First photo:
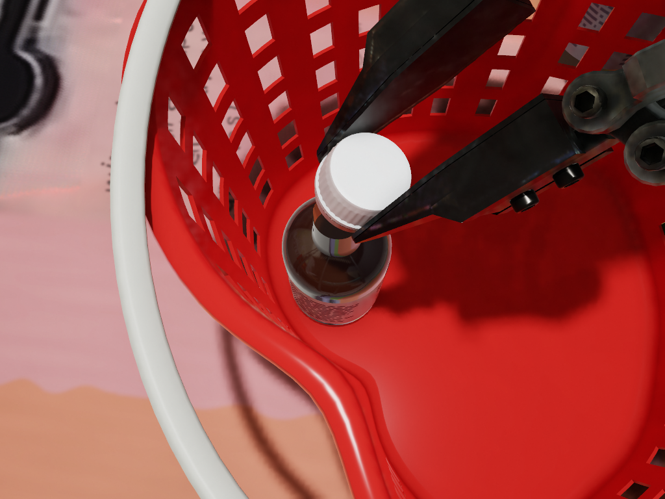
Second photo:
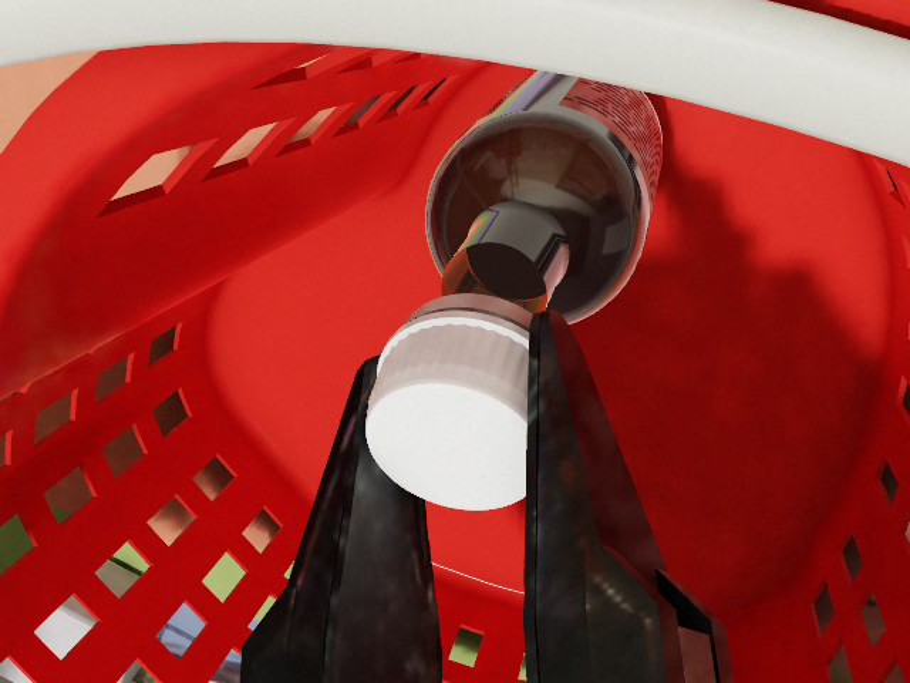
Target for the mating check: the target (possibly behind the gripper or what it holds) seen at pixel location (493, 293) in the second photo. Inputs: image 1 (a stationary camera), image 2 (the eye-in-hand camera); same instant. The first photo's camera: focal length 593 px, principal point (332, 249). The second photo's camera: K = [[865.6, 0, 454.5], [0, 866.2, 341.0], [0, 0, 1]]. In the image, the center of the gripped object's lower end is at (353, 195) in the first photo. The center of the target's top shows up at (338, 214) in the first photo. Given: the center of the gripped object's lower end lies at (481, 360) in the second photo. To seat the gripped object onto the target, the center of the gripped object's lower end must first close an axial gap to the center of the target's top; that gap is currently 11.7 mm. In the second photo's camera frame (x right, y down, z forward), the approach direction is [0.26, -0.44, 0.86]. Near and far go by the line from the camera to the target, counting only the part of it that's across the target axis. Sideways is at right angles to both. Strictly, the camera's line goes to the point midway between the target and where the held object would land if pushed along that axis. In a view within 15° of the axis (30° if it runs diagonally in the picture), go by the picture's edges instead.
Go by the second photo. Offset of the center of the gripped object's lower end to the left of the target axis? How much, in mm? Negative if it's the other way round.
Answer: -2.6
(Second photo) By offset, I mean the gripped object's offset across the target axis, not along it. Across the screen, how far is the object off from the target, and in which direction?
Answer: 2.6 mm to the right
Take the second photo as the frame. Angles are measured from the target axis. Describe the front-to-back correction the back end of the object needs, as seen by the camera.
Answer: Leaning toward the camera
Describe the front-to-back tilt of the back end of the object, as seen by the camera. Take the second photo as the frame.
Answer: Leaning away from the camera
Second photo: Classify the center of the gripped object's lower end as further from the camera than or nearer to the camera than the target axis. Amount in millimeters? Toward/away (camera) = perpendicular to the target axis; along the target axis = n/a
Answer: Further, 3.0 mm
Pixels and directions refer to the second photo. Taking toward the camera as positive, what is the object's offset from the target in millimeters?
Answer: -3.0 mm
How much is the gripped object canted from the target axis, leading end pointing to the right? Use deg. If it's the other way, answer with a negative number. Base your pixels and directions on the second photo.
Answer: -7
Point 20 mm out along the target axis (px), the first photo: (339, 186)
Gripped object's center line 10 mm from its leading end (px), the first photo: (365, 179)
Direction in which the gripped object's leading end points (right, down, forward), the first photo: [-0.24, 0.30, 0.92]
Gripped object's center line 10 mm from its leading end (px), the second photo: (463, 418)
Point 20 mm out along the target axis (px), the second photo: (454, 363)
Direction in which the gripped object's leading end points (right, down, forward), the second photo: [0.23, -0.64, 0.73]
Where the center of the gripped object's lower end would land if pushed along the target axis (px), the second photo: (501, 320)
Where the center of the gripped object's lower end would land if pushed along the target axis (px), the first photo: (352, 211)
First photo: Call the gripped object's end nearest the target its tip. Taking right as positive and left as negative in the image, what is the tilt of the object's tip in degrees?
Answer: -14°
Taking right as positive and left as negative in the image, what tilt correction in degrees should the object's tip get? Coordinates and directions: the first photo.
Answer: 14°
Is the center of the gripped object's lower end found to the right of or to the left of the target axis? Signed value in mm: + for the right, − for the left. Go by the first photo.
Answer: 3.8
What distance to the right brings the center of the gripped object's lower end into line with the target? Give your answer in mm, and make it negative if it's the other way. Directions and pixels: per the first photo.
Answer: -3.8
